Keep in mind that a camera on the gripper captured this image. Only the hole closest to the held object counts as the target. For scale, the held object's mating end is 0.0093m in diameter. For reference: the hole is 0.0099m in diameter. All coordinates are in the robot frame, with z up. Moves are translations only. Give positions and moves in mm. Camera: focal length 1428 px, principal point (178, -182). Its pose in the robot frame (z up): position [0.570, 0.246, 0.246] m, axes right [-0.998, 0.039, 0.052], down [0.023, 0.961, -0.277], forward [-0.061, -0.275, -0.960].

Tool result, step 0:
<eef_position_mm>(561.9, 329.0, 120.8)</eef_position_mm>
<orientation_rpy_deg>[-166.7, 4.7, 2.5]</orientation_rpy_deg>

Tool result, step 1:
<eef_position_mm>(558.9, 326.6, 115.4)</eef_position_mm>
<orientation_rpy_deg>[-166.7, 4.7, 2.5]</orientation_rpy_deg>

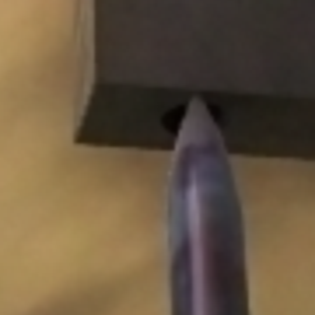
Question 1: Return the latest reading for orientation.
[-166.7, 4.7, 2.5]

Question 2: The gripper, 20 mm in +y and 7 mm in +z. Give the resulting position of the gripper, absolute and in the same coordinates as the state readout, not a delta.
(558.9, 346.6, 122.4)

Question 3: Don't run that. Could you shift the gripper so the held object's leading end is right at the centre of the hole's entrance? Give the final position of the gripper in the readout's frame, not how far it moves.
(558.7, 329.0, 108.7)

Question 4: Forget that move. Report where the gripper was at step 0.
(561.9, 329.0, 120.8)
